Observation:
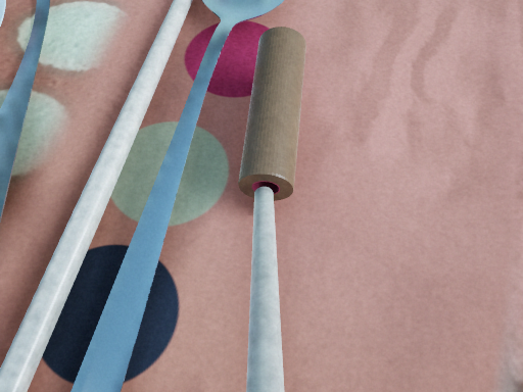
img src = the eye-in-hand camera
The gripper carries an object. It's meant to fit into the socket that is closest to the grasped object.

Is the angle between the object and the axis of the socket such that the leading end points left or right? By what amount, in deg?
4° left

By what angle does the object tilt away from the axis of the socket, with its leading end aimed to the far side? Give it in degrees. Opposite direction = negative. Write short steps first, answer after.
If it were straight, the object would be seen about 62° from end-on
It's seen about 33° from end-on
Its tail end leans 62 - 33 = 29° to the near side, so its leading end points to the far side
Final answer: 29

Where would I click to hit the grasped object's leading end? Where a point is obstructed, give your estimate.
(263, 192)

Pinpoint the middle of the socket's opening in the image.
(265, 188)

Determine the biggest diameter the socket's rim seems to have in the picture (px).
26

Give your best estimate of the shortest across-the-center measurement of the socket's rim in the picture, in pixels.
12

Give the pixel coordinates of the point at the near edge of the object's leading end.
(264, 184)

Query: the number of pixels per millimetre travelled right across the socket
4.0

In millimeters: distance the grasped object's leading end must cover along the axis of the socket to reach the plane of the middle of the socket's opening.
2.3 mm

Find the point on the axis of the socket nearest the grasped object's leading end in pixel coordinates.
(265, 196)

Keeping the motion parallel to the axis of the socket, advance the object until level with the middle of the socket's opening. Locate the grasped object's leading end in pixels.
(264, 184)
